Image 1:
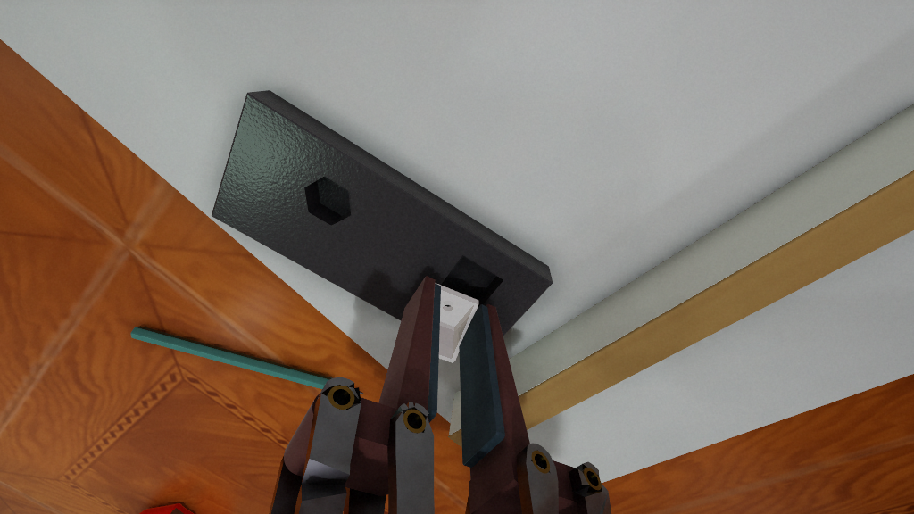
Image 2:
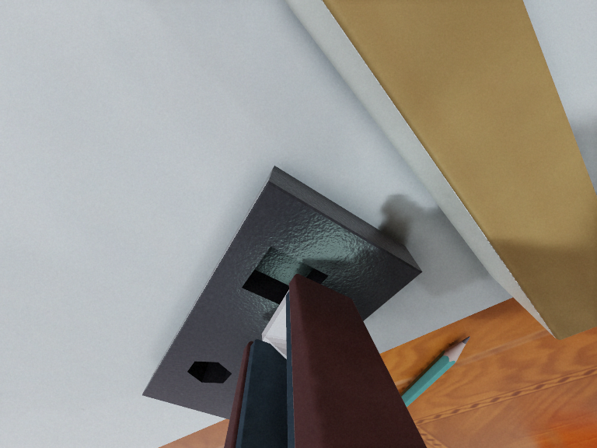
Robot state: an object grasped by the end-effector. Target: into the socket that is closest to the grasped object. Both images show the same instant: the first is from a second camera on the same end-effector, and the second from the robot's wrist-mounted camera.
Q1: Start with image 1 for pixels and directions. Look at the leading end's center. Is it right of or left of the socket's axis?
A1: Left
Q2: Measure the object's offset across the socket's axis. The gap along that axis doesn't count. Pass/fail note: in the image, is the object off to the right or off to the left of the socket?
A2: Off to the left
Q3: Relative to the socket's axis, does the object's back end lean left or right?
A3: Right
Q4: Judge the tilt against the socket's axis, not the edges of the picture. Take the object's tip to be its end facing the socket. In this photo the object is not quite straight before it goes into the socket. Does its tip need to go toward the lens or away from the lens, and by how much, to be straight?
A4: Away from the lens, 13°
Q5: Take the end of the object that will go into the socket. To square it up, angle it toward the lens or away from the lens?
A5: Away from the lens
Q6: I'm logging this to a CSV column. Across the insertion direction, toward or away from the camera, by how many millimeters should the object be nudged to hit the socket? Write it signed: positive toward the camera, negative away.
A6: 8
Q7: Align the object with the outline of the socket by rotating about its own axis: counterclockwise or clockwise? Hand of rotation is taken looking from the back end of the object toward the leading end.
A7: Clockwise
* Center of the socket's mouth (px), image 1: [469, 285]
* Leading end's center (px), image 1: [446, 306]
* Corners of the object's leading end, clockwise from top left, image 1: [435, 282], [478, 300], [456, 326], [415, 311]
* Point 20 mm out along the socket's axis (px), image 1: [465, 311]
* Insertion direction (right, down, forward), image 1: [0.11, -0.46, 0.88]
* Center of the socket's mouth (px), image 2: [284, 281]
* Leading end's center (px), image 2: [303, 317]
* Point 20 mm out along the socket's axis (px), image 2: [278, 333]
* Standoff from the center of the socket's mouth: 7 mm
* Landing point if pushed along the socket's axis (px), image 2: [303, 301]
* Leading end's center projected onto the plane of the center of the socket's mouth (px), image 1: [448, 297]
